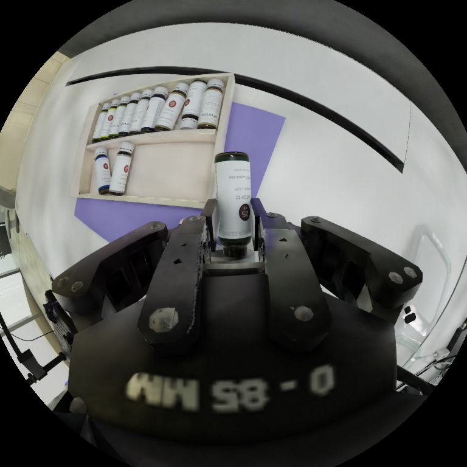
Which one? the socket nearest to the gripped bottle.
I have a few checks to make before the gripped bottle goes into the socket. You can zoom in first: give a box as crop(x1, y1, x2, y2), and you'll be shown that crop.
crop(180, 120, 340, 280)
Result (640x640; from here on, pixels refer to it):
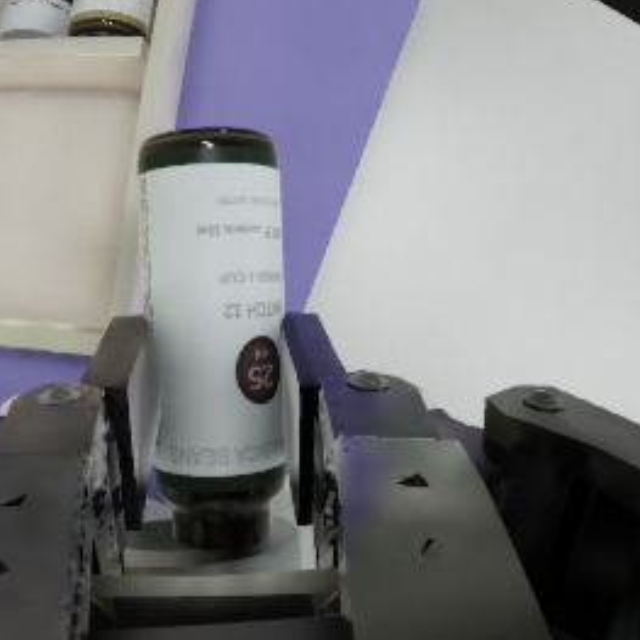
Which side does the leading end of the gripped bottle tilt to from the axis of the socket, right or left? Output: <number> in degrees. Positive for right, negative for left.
0
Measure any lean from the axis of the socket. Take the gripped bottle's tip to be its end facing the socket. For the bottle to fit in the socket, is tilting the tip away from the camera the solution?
No
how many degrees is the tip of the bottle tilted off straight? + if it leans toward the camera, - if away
-7°
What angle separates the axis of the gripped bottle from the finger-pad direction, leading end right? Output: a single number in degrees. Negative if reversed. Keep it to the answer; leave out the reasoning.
0
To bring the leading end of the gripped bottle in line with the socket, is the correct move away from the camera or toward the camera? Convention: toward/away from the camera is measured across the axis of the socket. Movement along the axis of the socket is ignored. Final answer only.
away
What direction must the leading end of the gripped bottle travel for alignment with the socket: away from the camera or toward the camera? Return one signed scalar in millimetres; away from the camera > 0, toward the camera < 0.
13
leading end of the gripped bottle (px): x=222, y=532
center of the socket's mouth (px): x=178, y=533
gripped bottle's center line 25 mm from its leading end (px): x=217, y=397
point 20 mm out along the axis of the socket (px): x=173, y=435
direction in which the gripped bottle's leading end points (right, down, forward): [0.04, 0.97, 0.25]
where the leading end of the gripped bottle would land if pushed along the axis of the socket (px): x=223, y=547
